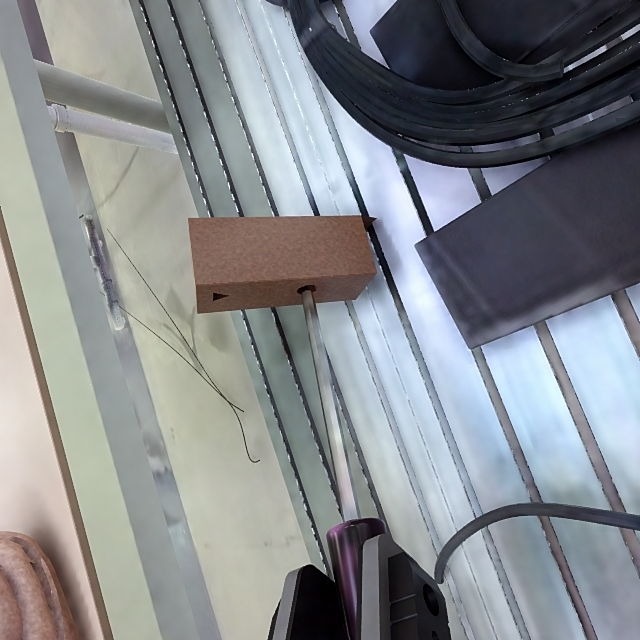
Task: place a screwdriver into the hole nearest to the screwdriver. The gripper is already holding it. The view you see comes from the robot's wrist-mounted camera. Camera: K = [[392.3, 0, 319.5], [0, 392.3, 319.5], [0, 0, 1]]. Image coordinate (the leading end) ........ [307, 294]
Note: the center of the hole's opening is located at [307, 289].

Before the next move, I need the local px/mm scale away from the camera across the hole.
0.8

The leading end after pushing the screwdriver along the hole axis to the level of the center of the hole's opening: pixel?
[305, 287]

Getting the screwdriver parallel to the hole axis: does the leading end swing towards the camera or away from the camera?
towards

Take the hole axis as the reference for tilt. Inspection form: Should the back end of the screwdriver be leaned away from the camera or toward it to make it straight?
The back end should be leaned 19° away from the camera.

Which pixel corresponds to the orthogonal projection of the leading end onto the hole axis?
[308, 296]

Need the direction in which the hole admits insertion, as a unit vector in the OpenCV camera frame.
[-0.21, -0.92, 0.33]

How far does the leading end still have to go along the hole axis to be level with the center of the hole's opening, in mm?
3.5 mm

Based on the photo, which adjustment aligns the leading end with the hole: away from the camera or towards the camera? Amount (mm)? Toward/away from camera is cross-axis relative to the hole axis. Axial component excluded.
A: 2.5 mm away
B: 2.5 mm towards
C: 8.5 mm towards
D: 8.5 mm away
A

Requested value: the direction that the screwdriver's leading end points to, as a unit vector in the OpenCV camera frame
[-0.17, -0.77, 0.62]
